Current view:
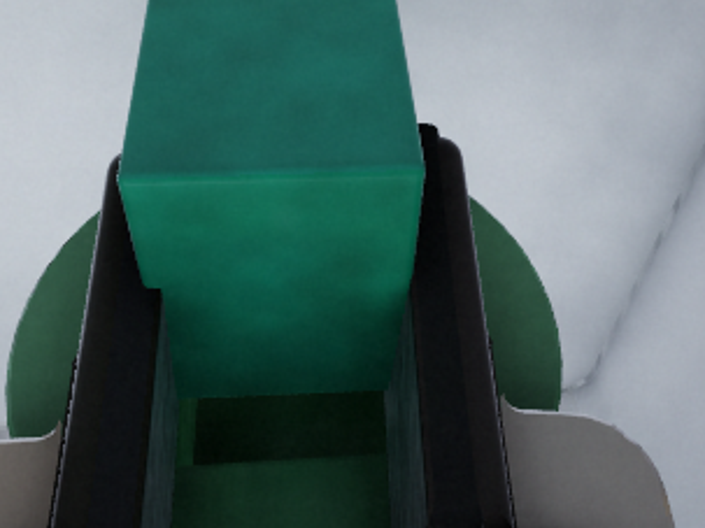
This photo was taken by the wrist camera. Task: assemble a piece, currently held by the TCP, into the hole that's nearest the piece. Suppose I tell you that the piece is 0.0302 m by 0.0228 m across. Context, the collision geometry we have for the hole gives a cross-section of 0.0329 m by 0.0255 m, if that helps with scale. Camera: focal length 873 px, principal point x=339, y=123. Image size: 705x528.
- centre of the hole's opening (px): x=286, y=325
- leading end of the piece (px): x=284, y=272
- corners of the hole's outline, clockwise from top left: x=186, y=224, x=380, y=214, x=410, y=452, x=165, y=467
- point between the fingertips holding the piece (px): x=284, y=205
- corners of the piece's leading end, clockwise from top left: x=190, y=174, x=375, y=169, x=400, y=392, x=169, y=402
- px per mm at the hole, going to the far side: 7.2
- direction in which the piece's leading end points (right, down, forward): [-0.01, 0.72, 0.70]
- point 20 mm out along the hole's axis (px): x=277, y=212
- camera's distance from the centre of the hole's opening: 10.6 cm
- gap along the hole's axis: 9.1 mm
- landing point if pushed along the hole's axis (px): x=288, y=319
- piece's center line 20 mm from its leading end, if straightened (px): x=274, y=142
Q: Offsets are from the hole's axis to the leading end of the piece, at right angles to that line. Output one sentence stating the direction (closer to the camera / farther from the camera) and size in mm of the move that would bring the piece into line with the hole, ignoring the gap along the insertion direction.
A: Move it 0.8 mm closer to the camera.
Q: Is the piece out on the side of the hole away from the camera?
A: Yes
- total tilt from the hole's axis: 2°
